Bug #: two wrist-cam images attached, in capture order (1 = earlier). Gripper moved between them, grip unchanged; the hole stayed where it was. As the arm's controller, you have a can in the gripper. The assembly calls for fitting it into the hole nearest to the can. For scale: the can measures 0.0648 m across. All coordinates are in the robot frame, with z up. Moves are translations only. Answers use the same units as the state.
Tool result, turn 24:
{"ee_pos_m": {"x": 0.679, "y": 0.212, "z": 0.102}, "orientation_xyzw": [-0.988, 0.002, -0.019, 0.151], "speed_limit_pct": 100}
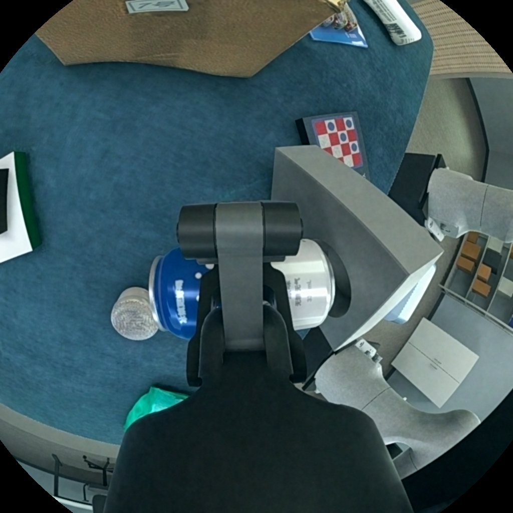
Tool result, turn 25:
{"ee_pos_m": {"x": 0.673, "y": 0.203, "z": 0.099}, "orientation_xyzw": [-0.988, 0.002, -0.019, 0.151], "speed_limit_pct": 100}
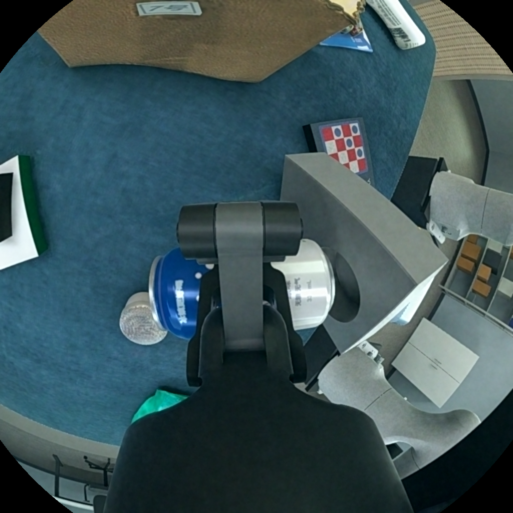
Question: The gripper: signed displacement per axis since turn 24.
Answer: {"x": -0.006, "y": -0.009, "z": -0.003}
